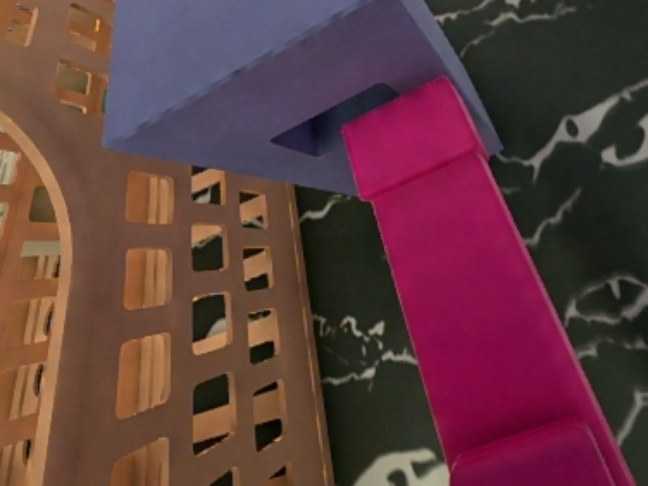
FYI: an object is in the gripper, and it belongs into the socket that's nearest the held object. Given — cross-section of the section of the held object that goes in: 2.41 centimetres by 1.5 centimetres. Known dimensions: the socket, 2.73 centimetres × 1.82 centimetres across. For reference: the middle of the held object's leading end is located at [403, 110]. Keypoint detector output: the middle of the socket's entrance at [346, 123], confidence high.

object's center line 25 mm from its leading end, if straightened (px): [446, 228]

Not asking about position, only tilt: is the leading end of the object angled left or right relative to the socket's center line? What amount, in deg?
0°

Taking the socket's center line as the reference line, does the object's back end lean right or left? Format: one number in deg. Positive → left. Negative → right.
0

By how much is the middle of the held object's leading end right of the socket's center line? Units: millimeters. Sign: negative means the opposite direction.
12.4

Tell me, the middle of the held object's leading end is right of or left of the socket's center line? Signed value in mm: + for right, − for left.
12.4

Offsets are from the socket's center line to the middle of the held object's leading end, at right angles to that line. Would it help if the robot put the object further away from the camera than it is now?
Yes

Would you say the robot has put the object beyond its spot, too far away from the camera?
No
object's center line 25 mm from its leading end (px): [447, 228]

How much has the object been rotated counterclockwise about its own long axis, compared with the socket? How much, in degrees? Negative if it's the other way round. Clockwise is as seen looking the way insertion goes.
-1

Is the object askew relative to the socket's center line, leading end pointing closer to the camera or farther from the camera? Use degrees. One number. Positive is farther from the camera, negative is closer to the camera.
0

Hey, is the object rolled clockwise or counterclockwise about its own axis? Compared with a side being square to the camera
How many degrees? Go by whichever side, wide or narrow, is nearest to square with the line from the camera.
13° counterclockwise
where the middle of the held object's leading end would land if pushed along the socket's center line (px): [400, 102]
